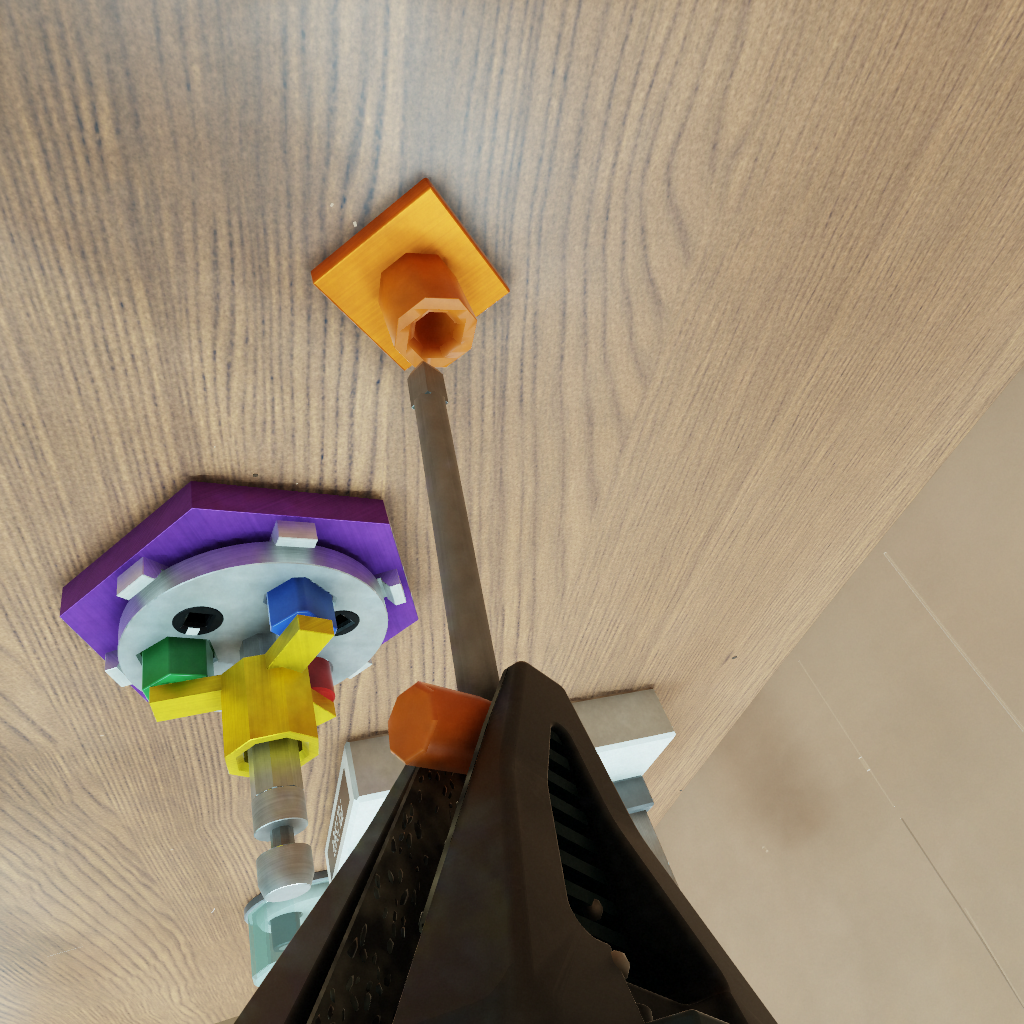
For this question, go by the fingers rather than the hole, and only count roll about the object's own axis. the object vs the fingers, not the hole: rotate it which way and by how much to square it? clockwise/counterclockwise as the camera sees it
clockwise, 5°

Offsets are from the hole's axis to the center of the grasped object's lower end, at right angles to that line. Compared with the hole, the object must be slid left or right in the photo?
Right

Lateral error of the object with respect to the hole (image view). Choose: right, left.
Left

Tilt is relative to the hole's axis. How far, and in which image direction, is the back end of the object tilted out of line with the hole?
7° to the left

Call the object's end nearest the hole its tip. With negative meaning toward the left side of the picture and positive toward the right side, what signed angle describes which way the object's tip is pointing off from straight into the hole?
+7°
